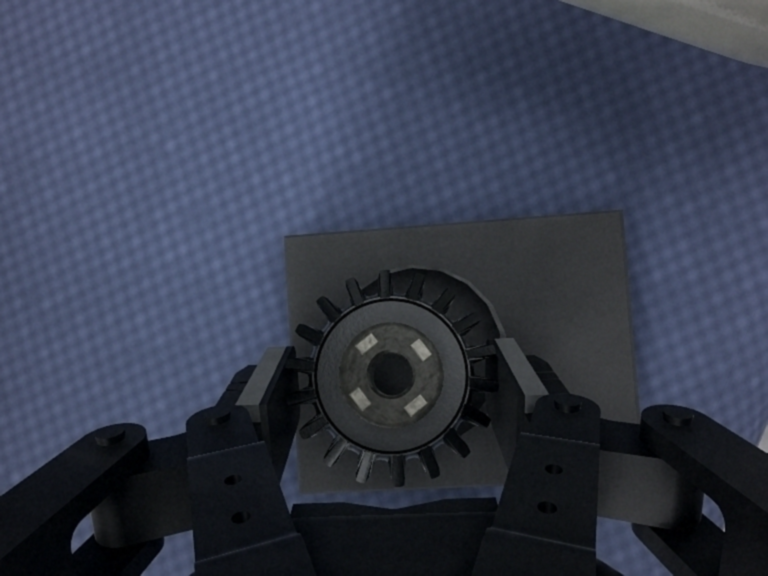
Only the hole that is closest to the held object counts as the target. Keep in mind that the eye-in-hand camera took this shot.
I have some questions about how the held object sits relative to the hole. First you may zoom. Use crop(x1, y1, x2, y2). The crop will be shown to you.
crop(200, 90, 620, 510)
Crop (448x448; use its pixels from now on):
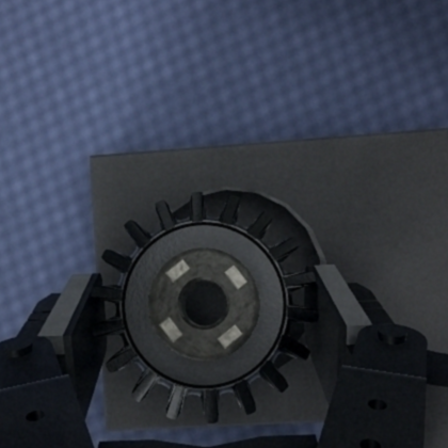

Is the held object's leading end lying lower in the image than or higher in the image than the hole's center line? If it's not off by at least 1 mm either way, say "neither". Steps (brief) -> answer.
Leading end at (204, 306), hole at (230, 282)
Gap along the axis ≈ 10.4 mm
Pushed straight in, it lands at (206, 301)
Its miss has a component of 18.7 px toward the bottom of the picture
Scale that way ≈ 3.65 px/mm
Offset = 18.7 / 3.65 = 5.1 mm
=> lower

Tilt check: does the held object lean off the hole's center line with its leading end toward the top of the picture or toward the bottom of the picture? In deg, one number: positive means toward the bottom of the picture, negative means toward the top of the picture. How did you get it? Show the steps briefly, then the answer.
Leading end at (204, 306)
20 mm back along its center line: (203, 303)
If it were straight, that would be at (199, 317)
The difference has a component of 13.4 px toward the top of the picture
At about 4.46 px/mm, that's 13.4 / 4.46 = 3.0 mm
Its rear end leans asin(3.0 / 20) = 9° that way, so its leading end points toward the bottom of the picture
=> 9
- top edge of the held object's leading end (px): (204, 206)
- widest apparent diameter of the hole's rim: 195 px
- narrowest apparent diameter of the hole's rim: 190 px
